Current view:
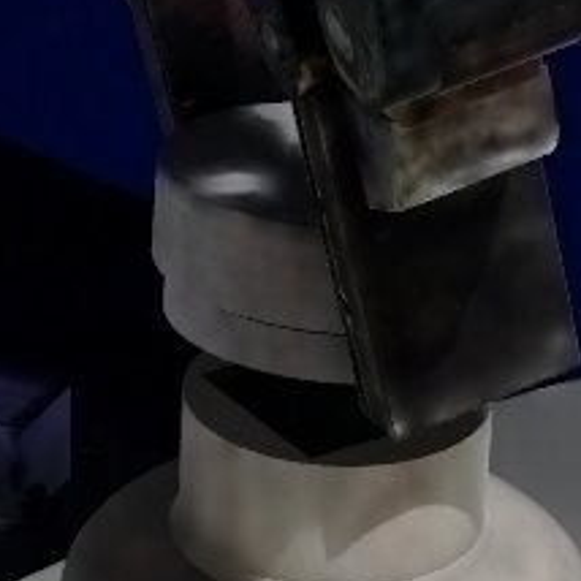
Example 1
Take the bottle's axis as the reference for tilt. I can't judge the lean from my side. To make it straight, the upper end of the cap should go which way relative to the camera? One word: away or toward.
toward
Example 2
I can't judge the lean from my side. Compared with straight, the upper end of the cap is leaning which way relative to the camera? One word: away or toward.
away
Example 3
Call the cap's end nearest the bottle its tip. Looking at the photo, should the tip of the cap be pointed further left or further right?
It should be pointed further right.
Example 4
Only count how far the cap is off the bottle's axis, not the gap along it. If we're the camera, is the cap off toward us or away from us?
away from us
